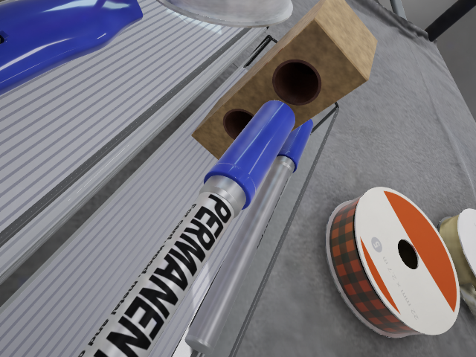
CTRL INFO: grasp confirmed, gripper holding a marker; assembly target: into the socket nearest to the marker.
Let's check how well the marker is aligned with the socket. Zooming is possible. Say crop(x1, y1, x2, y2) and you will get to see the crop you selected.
crop(170, 20, 400, 250)
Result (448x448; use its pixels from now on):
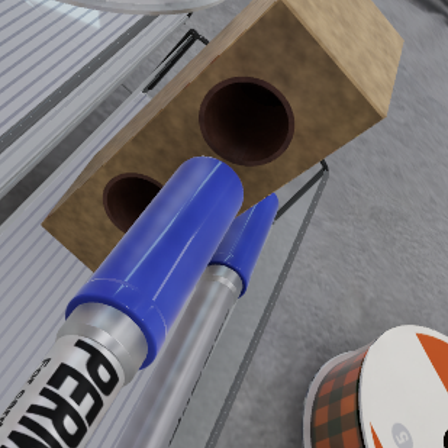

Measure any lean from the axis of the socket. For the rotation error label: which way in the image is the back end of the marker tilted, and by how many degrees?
Left, 4°

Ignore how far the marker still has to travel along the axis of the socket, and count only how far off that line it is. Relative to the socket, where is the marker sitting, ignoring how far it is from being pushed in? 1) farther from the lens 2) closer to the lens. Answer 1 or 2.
1

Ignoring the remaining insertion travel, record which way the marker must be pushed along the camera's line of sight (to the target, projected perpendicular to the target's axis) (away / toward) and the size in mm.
Toward, 7 mm
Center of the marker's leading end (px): (209, 188)
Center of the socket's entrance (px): (245, 123)
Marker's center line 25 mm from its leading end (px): (162, 257)
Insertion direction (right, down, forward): [0.37, -0.67, 0.65]
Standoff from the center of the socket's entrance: 18 mm
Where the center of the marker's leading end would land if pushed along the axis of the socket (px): (231, 145)
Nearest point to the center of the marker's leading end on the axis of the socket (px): (223, 165)
